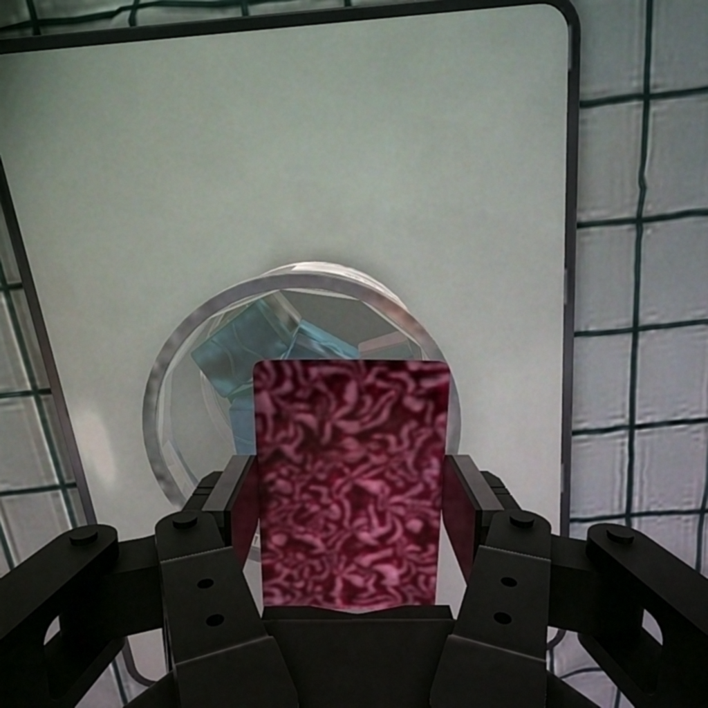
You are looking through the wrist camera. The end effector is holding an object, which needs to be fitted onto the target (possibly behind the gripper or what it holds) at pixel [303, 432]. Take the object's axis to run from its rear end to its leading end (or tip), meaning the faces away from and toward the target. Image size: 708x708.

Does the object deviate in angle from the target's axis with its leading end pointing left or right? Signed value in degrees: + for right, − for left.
0

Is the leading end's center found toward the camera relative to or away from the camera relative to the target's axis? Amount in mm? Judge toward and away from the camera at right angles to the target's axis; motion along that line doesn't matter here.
14.2 mm away

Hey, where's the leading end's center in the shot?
(348, 493)

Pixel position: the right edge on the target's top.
(461, 441)

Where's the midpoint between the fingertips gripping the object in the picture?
(351, 489)

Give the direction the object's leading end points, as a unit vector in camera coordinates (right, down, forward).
[-0.02, -0.28, 0.96]

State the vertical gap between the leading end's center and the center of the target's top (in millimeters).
11.4

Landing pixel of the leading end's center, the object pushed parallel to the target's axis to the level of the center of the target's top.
(348, 474)
